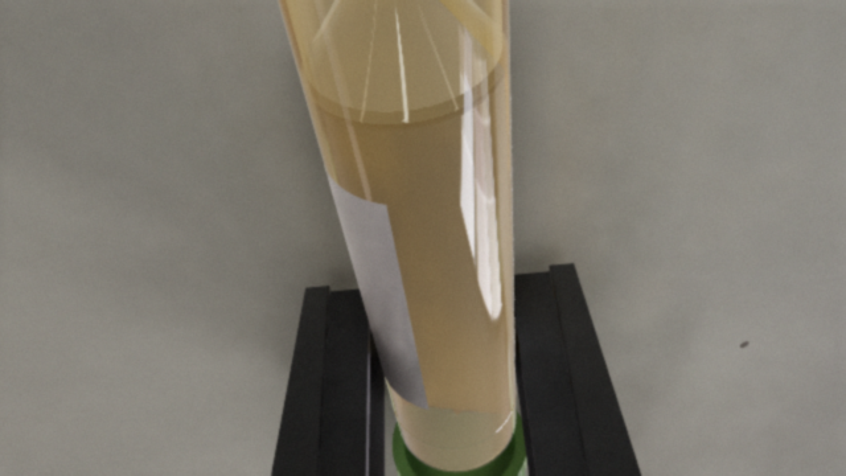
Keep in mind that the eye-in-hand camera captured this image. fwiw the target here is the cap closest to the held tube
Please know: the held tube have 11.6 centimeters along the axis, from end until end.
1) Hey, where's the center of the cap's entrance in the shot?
(459, 439)

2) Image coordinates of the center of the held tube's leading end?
(457, 416)

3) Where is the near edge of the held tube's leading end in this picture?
(463, 472)

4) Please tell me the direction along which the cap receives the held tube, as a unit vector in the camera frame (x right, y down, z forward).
[0.09, 0.71, 0.70]

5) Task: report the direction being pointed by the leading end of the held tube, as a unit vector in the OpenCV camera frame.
[0.11, 0.65, 0.75]

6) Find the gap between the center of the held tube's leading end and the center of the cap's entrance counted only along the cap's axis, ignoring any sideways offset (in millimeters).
15.8

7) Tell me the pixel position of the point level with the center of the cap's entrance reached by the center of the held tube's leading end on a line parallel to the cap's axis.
(460, 449)

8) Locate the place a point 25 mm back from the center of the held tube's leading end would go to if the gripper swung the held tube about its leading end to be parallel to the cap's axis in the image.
(450, 352)

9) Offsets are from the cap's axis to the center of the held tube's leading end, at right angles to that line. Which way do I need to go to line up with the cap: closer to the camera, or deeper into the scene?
Deeper into the scene.

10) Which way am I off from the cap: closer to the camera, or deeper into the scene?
Closer to the camera.

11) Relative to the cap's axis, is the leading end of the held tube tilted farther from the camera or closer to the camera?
Farther

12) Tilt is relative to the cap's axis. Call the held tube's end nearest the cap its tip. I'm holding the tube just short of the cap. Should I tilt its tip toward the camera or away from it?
Toward the camera.

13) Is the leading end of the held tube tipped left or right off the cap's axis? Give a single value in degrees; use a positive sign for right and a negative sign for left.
1.3
